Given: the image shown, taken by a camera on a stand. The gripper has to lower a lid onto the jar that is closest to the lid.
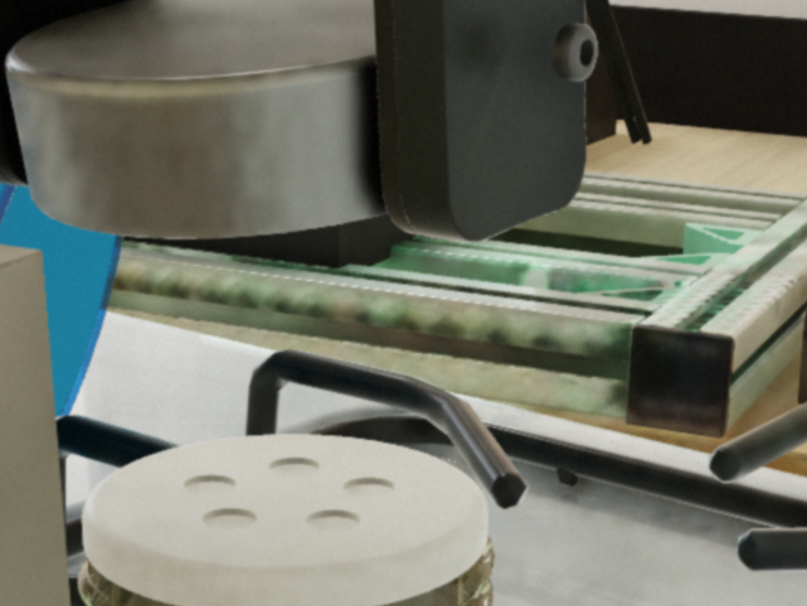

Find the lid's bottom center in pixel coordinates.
(275, 164)
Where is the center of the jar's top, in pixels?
(287, 493)
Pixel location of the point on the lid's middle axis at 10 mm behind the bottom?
(260, 56)
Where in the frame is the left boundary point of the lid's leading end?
(33, 190)
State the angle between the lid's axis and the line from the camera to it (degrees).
75
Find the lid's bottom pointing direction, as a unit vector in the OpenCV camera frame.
[0.08, 0.90, 0.44]
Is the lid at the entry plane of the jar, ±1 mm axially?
no
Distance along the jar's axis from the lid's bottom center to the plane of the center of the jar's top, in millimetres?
31.8 mm
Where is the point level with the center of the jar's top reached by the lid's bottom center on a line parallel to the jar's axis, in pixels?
(279, 485)
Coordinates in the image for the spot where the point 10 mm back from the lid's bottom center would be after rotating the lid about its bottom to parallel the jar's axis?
(273, 54)
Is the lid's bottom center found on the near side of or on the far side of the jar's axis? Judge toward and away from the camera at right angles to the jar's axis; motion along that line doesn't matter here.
far side
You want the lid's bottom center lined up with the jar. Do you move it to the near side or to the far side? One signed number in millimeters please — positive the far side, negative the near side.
-2.3
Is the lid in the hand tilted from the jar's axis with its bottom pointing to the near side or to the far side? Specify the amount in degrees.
5 degrees to the far side
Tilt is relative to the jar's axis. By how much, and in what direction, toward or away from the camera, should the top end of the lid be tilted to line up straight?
5° away from the camera
